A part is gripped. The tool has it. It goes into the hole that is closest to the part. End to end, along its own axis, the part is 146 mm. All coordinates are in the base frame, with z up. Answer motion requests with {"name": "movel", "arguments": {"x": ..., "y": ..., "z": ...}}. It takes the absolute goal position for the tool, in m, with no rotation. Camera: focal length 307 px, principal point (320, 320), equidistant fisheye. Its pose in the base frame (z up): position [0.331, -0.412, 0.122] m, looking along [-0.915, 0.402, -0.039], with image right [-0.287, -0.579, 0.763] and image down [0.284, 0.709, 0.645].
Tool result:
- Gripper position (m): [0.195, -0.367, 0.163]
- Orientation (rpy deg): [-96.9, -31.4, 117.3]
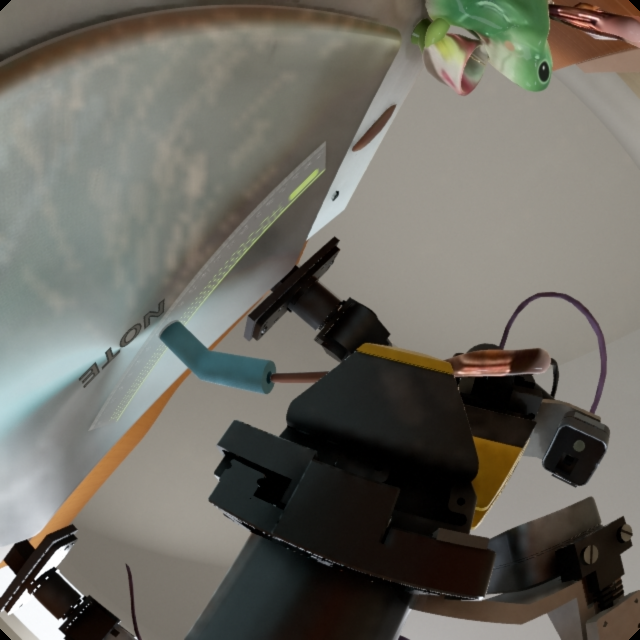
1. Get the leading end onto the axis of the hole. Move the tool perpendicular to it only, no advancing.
{"name": "movel", "arguments": {"x": 0.193, "y": -0.366, "z": 0.164}}
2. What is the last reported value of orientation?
[-96.9, -31.4, 117.3]
